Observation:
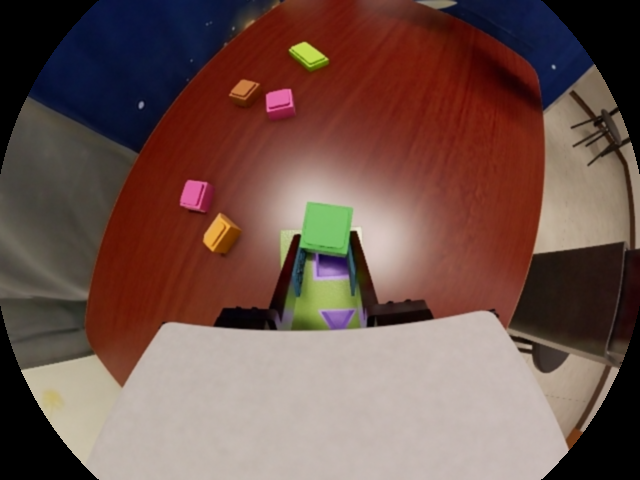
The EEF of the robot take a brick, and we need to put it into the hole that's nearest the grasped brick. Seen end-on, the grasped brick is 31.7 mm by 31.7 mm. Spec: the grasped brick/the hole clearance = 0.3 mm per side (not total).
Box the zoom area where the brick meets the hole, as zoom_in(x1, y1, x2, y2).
zoom_in(240, 160, 390, 310)
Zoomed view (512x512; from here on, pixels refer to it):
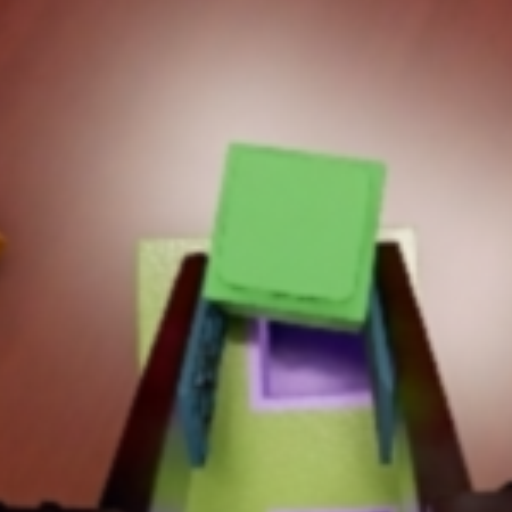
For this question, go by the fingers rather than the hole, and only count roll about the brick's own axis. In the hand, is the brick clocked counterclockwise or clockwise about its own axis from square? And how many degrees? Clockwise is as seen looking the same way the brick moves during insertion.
clockwise, 12°
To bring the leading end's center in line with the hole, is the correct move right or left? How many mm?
right, 5.3 mm
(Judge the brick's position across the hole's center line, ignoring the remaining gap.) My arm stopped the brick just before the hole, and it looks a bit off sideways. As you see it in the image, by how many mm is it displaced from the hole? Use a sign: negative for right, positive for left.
+5.3 mm
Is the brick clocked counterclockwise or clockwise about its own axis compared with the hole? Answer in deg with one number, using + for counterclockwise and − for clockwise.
-11
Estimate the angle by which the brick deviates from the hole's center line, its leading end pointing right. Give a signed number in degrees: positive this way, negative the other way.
0
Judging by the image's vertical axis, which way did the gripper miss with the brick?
Up
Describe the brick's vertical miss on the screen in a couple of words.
Too far up
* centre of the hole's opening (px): (325, 329)
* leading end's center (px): (303, 258)
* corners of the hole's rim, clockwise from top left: (256, 266), (388, 260), (395, 393), (261, 398)
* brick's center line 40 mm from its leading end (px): (294, 227)
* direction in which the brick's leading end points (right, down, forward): [0.08, 0.13, 0.99]
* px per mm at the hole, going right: 4.1
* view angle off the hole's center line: 3°
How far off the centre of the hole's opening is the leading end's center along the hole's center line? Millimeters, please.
Can't tell exactly from nearly end-on: about 0 to 15 mm. A look from the side would help.
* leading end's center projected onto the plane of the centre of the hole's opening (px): (303, 259)
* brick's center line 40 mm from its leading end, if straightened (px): (295, 230)
